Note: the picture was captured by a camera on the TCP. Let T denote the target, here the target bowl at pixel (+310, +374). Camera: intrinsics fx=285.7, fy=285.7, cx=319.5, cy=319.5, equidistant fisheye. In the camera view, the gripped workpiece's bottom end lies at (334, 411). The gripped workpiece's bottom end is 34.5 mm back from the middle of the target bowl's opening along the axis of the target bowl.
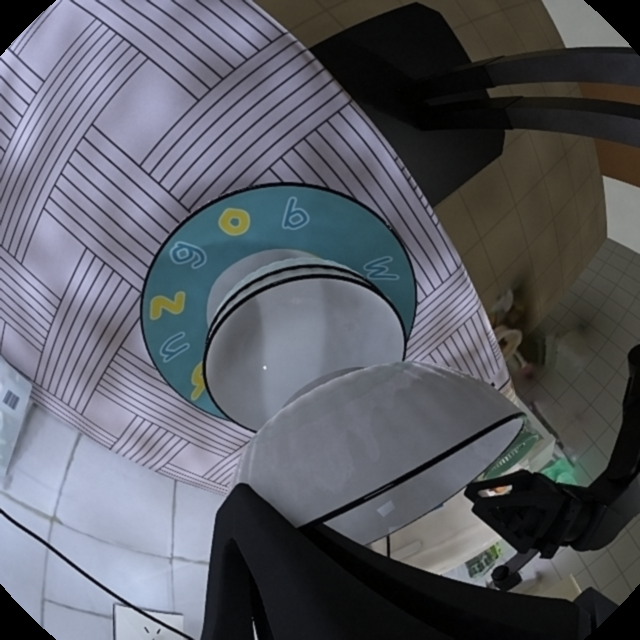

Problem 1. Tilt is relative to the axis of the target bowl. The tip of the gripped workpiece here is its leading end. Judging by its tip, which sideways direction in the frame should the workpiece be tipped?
Right
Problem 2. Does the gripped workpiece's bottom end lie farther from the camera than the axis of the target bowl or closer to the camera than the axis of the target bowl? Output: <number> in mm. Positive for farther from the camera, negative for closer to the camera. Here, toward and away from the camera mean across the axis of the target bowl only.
-6
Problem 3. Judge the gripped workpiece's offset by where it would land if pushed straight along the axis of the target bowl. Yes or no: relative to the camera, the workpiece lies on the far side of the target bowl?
No
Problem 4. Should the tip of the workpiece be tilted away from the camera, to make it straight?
Yes
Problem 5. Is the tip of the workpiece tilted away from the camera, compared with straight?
No
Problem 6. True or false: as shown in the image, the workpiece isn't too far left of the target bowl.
True
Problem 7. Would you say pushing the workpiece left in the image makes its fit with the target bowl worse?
No
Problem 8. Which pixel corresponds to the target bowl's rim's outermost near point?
(279, 284)
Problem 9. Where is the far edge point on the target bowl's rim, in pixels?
(330, 429)
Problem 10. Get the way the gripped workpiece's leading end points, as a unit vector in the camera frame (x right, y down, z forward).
[-0.36, -0.56, 0.75]
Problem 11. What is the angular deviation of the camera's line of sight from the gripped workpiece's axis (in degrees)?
59 deg
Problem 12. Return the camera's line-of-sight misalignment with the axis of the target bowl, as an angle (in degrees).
44 deg
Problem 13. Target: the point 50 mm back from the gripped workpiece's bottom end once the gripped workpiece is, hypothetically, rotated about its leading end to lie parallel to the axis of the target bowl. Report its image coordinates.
(373, 511)
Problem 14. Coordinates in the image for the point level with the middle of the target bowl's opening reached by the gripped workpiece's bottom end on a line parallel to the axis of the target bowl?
(317, 363)
